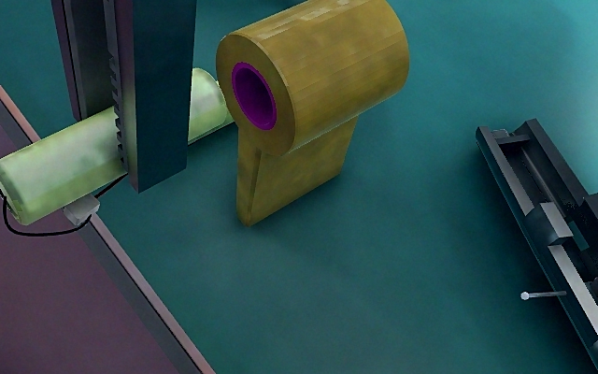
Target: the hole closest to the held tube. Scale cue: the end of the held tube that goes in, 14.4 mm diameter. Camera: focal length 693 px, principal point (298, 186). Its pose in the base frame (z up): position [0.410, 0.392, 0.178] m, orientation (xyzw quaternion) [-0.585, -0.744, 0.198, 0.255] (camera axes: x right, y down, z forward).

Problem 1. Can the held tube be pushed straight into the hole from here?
No. Move the held tube 4.8 mm toward the bottom of the picture and 1.0 mm further from the camera. Then slide it straight in.

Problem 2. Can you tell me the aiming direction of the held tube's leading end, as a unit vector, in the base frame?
[-0.78, 0.63, 0.03]

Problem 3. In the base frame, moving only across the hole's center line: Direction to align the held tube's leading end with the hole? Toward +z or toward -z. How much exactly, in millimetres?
3.7 mm -z
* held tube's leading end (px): (211, 94)
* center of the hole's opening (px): (253, 96)
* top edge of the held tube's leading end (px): (197, 66)
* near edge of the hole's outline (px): (267, 90)
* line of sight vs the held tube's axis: 65.6 degrees
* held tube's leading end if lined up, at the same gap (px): (219, 113)
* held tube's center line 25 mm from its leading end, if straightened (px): (119, 137)
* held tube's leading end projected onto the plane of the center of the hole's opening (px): (246, 78)
